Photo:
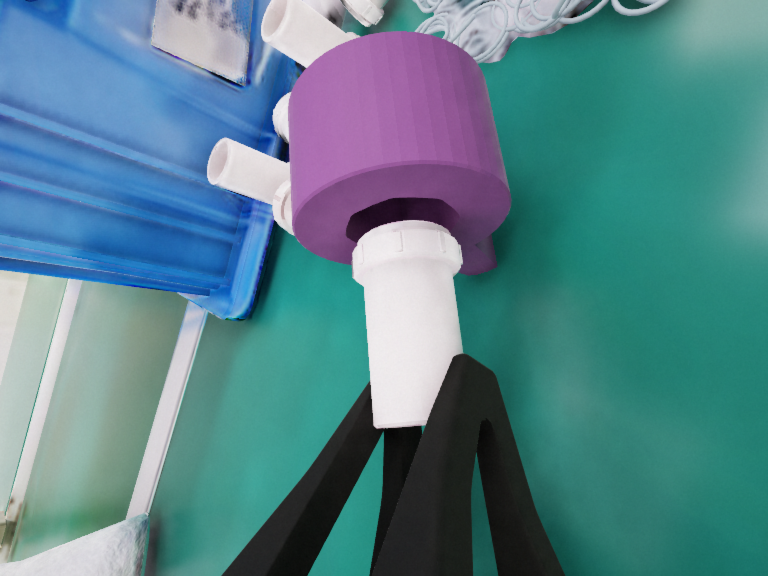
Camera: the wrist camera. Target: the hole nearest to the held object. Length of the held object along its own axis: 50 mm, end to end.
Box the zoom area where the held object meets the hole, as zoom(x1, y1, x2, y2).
zoom(220, 150, 530, 460)
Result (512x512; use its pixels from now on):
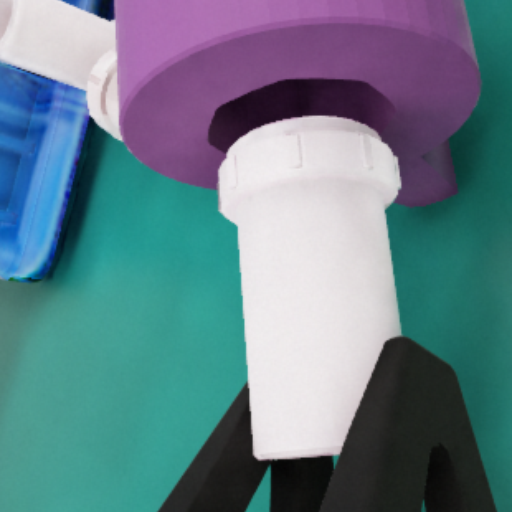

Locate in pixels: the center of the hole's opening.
(300, 126)

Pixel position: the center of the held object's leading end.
(303, 149)

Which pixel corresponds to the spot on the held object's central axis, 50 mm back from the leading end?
(334, 450)

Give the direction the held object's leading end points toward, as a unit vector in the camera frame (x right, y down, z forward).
[-0.08, -0.95, 0.31]

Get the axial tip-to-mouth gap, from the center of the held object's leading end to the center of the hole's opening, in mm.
1.9 mm

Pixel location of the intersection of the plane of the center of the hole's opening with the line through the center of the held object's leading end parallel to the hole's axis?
(302, 139)

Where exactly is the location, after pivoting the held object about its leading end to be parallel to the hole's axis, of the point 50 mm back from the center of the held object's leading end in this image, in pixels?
(341, 449)

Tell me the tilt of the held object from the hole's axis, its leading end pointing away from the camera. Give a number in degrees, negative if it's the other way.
-1

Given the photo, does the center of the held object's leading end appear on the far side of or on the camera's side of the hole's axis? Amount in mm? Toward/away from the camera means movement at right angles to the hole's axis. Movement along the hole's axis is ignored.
far side, 5.1 mm

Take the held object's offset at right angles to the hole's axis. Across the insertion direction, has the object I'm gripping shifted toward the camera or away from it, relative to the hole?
It has shifted away from the camera.

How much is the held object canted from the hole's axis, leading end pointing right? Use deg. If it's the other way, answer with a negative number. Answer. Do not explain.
1
